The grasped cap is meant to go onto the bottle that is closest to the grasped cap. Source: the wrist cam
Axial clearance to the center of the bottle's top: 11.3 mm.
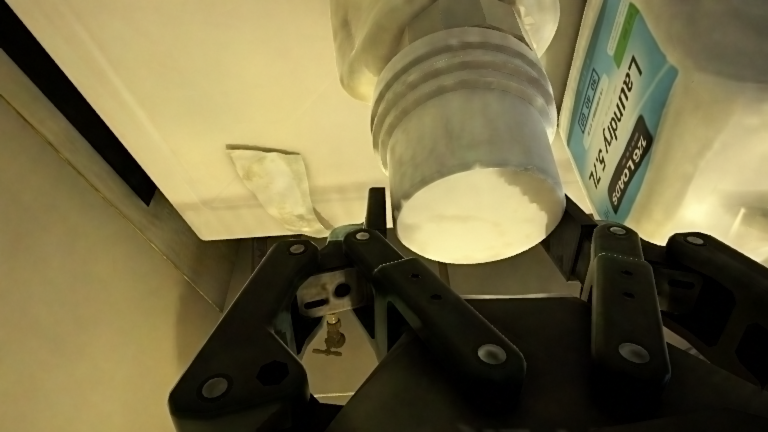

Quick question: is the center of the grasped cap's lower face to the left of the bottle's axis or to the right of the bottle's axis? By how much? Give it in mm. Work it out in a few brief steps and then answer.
Leading end at (456, 106), bottle at (466, 93)
Gap along the axis ≈ 11.3 mm
Pushed straight on, it lands at (453, 90)
Its miss has a component of 12.3 px to the left
Scale that way ≈ 2.27 px/mm
Offset = 12.3 / 2.27 = 5.4 mm
So: left, 5.4 mm
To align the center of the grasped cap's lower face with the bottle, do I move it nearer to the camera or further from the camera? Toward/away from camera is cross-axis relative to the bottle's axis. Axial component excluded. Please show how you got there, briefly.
Leading end at (456, 106), bottle at (466, 93)
Gap along the axis ≈ 11.3 mm
Pushed straight on, it lands at (453, 90)
Its miss has a component of 6.2 px nearer to the camera
Scale that way ≈ 1.79 px/mm
Offset = 6.2 / 1.79 = 3.5 mm
So: further
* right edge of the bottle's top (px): (541, 73)
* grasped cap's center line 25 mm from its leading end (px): (463, 146)
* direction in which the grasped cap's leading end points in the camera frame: [-0.01, -0.80, 0.60]
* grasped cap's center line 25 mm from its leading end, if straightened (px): (464, 146)
